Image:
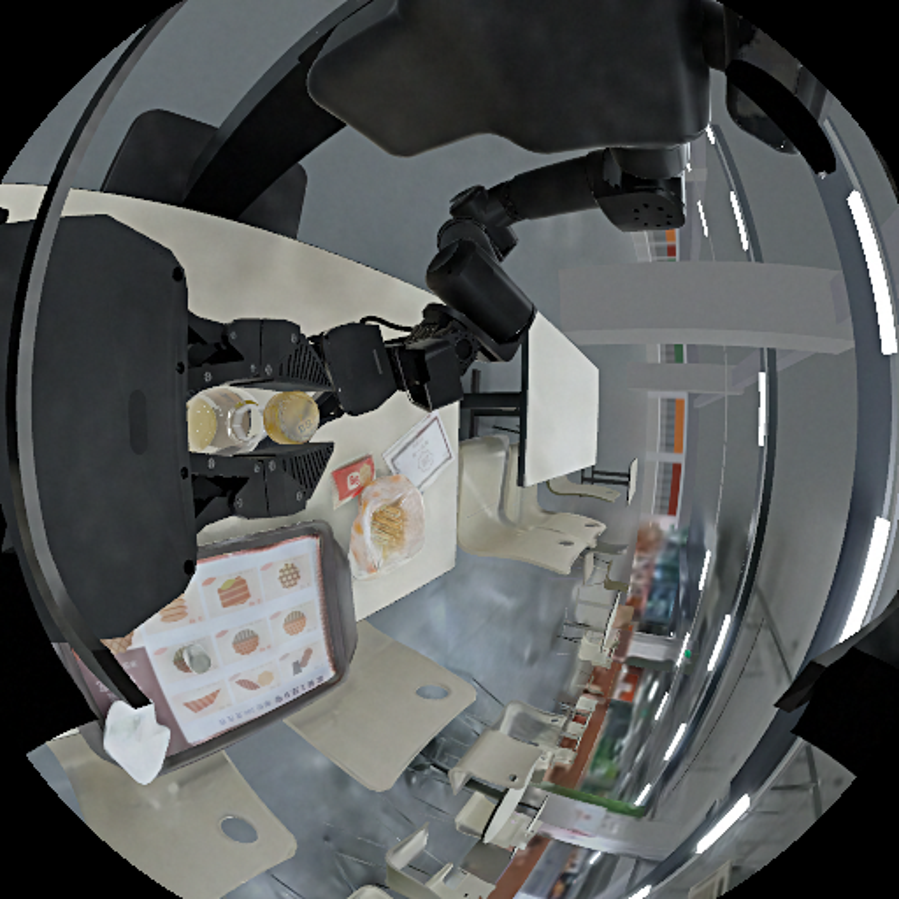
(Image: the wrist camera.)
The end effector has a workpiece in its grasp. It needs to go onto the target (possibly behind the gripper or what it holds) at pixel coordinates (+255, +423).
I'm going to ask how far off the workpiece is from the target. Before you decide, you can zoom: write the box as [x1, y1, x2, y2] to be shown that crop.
[200, 330, 380, 510]
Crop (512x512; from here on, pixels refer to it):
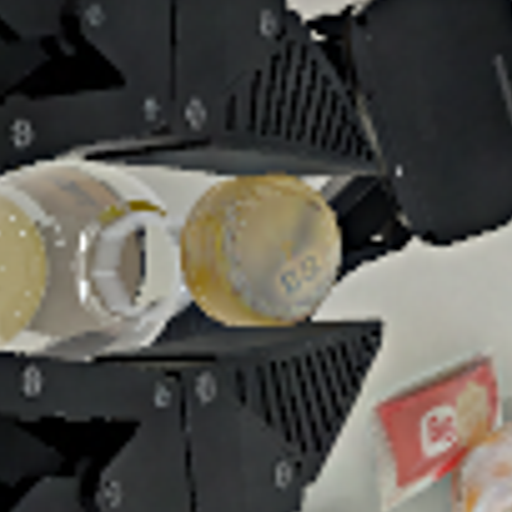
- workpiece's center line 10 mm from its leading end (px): (266, 250)
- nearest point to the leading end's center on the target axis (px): (222, 263)
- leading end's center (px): (240, 251)
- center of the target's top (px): (159, 266)
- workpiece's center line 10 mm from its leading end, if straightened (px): (264, 250)
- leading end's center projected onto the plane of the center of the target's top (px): (175, 255)
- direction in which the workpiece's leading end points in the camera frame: [-0.85, -0.04, 0.52]
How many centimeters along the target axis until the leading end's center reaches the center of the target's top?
Unclear at this size: roughly 1.50 to 4.10 cm. A closer look would settle it.
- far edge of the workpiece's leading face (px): (298, 249)
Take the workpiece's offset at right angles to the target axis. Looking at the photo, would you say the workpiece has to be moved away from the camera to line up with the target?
No
